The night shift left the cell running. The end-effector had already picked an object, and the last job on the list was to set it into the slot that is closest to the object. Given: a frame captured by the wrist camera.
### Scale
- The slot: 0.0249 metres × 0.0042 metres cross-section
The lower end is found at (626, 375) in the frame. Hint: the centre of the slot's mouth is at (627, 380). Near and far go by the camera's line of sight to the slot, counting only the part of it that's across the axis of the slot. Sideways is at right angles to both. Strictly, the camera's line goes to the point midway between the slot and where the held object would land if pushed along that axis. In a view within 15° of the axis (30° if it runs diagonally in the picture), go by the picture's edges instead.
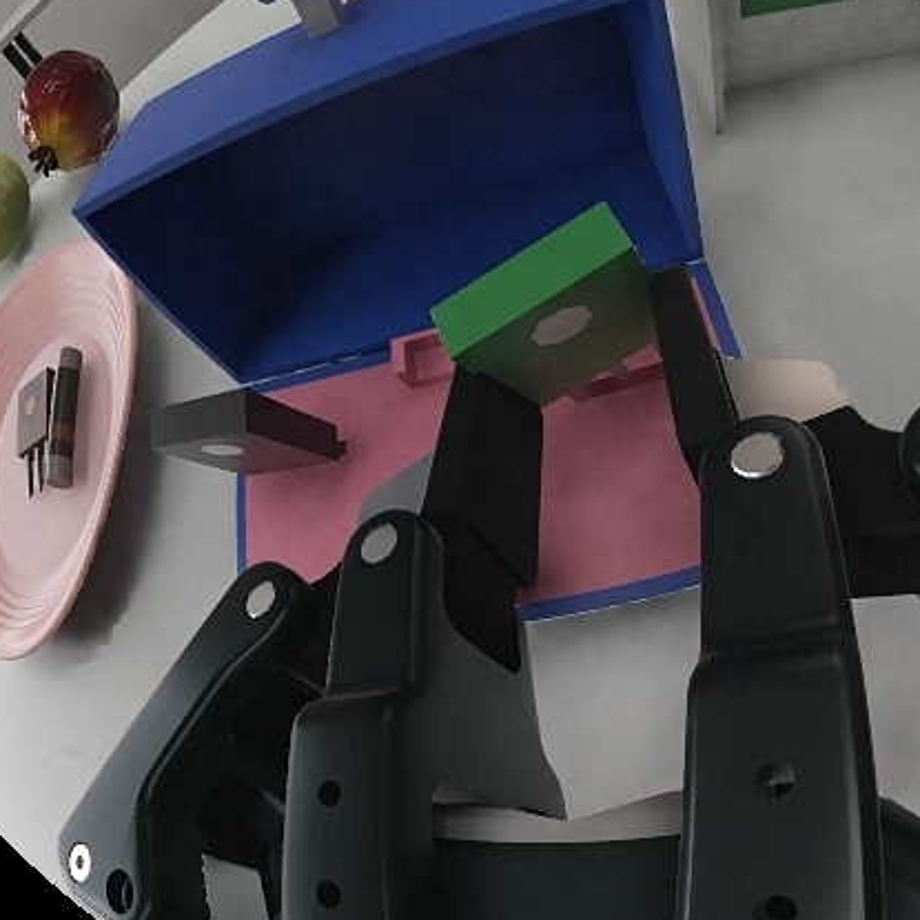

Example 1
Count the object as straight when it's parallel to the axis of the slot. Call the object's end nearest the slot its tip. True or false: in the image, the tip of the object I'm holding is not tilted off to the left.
True
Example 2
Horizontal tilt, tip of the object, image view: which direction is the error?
Right
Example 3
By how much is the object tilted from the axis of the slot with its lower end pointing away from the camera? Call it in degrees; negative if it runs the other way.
+4
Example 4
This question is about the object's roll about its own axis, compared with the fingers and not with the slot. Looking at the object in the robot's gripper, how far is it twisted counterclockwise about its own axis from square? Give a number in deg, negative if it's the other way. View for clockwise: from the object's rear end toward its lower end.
+14
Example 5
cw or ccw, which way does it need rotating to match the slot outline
cw
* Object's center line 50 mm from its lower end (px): (536, 290)
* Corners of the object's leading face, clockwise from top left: (582, 396), (667, 346), (671, 352), (586, 403)
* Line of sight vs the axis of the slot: 22°
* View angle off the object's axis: 21°
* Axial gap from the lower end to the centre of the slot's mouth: 0.28 cm
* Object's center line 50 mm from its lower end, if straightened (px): (575, 251)
